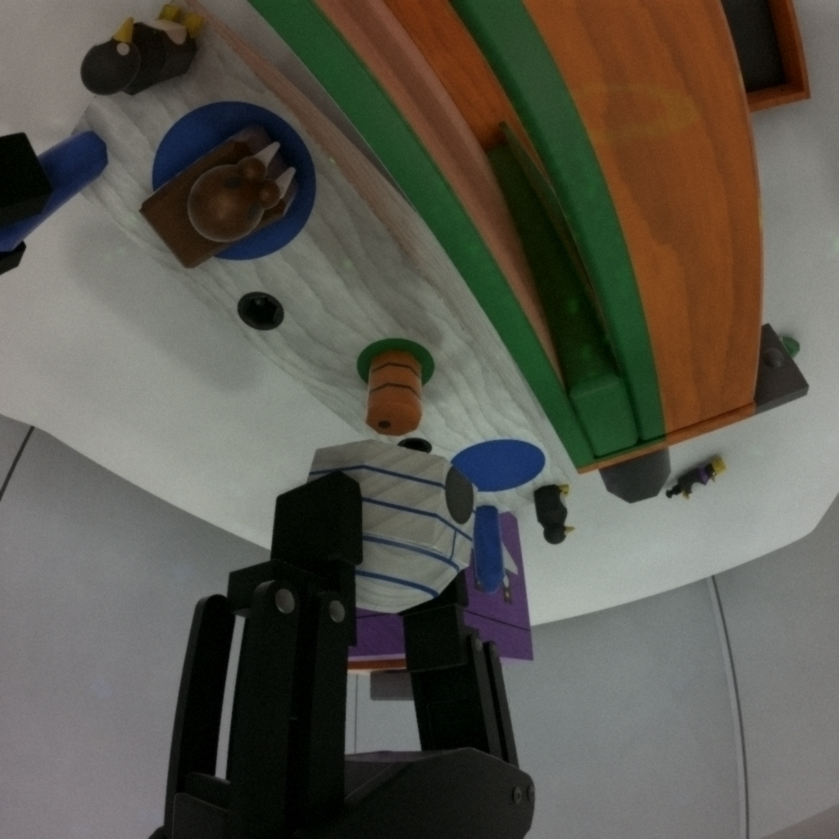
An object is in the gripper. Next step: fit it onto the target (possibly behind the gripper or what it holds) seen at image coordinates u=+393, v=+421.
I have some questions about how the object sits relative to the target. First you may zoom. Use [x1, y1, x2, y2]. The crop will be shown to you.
[210, 310, 560, 660]
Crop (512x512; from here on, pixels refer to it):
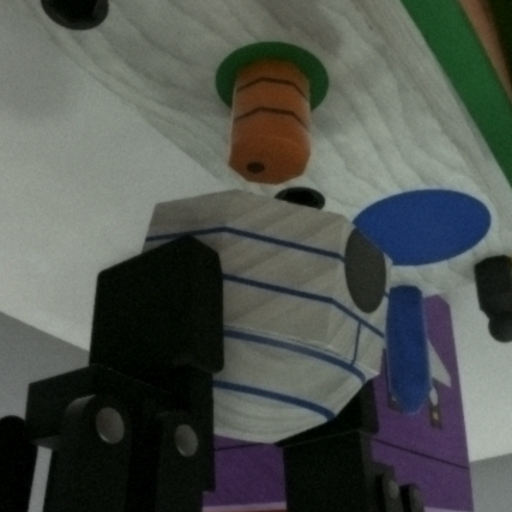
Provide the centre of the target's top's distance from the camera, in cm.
11.8 cm
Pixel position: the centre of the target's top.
(268, 162)
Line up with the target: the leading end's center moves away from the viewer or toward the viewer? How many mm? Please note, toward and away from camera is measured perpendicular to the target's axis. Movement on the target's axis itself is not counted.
4 mm away
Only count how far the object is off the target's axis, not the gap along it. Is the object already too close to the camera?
Yes
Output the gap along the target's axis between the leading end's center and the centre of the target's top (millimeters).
21
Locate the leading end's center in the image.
(267, 250)
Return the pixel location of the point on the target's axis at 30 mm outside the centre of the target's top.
(265, 307)
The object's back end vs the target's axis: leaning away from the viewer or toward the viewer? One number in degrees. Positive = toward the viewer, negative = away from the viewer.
-7
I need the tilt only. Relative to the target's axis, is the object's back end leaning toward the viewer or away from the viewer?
Away
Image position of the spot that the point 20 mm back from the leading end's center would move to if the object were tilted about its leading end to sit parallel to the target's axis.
(266, 364)
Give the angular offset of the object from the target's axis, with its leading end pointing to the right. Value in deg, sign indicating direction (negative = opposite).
9
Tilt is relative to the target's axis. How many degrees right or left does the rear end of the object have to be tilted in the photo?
9° right.
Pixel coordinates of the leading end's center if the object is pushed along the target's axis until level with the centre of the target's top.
(270, 151)
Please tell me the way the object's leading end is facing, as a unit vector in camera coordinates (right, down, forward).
[0.15, -0.84, 0.52]
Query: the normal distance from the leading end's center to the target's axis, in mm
4
